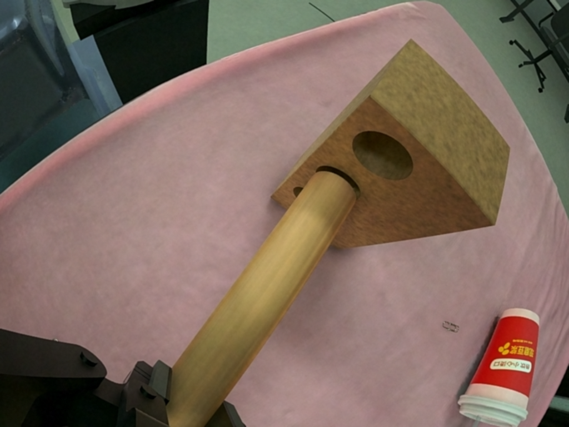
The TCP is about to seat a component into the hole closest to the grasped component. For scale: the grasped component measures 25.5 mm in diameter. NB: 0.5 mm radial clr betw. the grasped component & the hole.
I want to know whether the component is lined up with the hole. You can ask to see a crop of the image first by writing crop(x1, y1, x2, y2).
crop(200, 140, 400, 340)
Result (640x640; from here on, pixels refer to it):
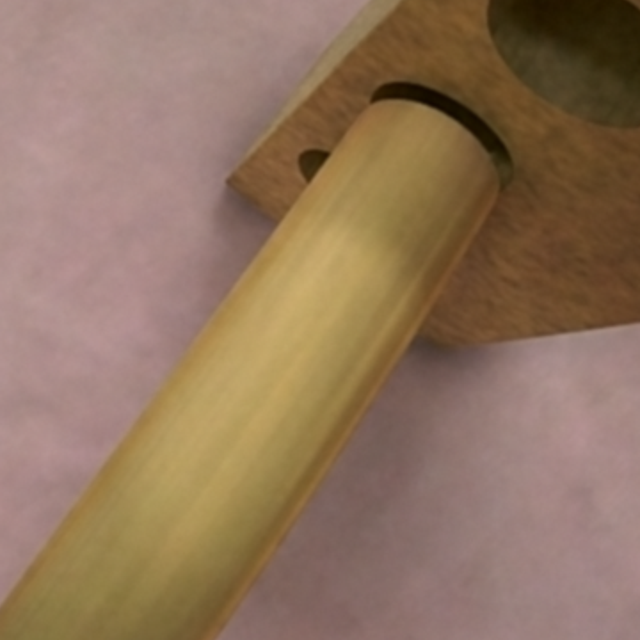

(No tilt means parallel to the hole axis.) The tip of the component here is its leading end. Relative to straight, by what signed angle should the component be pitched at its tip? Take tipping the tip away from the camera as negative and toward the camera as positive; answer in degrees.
+5°

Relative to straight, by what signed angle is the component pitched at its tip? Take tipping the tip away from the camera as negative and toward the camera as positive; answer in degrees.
-5°

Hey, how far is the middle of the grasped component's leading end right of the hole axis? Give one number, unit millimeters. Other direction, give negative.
-0.1

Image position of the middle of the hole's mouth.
(440, 140)

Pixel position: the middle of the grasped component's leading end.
(430, 154)

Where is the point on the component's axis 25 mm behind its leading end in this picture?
(350, 274)

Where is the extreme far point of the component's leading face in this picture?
(408, 187)

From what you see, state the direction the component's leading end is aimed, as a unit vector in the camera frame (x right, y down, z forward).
[0.55, -0.74, 0.38]

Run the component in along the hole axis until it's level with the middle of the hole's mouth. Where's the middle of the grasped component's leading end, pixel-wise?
(439, 139)
